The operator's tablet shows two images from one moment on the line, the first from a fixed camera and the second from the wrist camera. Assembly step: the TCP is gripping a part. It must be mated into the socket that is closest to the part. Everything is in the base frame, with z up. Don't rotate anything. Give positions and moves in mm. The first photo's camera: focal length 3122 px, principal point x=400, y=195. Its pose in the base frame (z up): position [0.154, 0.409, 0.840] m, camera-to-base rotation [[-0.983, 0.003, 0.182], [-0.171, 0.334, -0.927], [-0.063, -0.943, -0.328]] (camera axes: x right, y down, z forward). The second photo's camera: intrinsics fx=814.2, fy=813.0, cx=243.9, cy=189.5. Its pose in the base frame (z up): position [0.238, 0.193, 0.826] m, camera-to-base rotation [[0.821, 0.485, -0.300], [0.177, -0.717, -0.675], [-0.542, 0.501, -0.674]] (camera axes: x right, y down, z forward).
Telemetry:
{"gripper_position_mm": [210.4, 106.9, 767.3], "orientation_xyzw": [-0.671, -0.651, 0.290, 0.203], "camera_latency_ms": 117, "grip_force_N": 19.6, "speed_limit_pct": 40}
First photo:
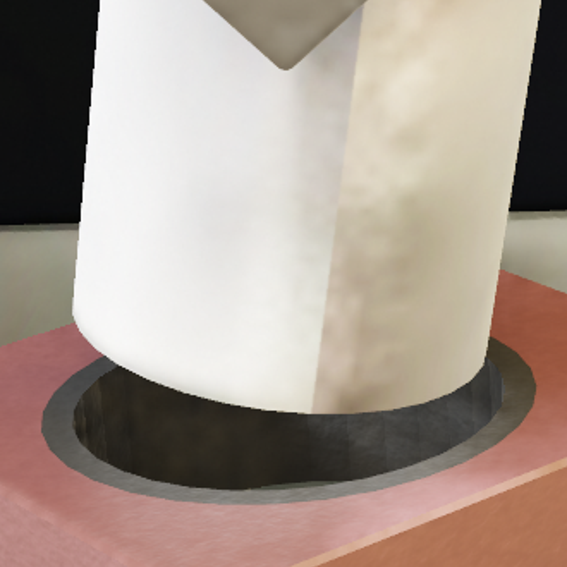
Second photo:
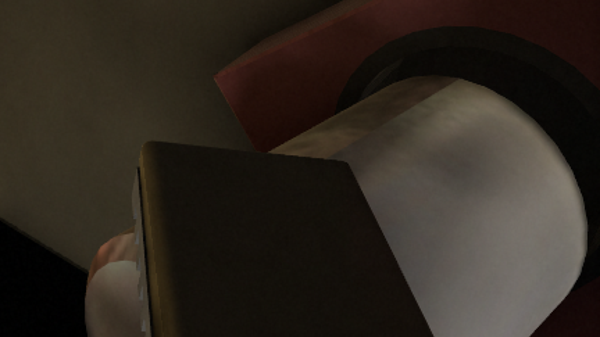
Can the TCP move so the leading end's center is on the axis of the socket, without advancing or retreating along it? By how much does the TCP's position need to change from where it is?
[-0.7, 0.9, 0.0]
